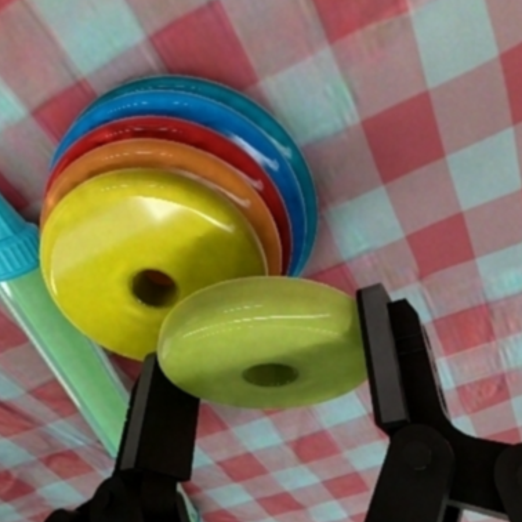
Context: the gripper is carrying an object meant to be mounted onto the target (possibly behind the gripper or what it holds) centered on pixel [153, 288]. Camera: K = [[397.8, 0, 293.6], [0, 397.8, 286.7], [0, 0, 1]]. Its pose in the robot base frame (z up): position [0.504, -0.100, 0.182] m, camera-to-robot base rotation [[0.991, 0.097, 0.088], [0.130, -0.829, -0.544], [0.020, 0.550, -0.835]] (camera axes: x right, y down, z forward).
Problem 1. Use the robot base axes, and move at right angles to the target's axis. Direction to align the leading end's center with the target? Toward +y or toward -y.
+y
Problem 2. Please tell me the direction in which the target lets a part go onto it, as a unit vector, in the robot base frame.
[0.00, 0.00, -1.00]
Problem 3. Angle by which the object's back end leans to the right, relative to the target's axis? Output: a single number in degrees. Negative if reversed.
7
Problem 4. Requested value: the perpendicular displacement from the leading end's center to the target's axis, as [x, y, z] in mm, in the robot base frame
[-40.4, 2.7, 0.0]
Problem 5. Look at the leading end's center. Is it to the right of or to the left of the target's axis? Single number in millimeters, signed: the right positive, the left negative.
40
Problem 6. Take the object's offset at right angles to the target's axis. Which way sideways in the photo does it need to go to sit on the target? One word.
left
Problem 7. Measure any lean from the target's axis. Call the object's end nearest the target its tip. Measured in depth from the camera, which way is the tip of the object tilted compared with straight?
Toward the camera
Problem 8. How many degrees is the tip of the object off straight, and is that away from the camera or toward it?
19°, toward the camera
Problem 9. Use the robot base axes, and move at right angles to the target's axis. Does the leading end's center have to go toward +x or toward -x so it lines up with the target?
-x
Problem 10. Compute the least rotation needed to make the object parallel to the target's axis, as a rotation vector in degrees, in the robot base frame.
[-20, -3, 0]
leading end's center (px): (270, 333)
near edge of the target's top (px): (169, 190)
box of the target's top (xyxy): [41, 185, 260, 365]
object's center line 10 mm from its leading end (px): (270, 362)
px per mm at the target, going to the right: 3.1
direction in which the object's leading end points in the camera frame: [-0.03, -0.80, 0.60]
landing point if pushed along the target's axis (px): (271, 306)
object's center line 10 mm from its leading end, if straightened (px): (269, 355)
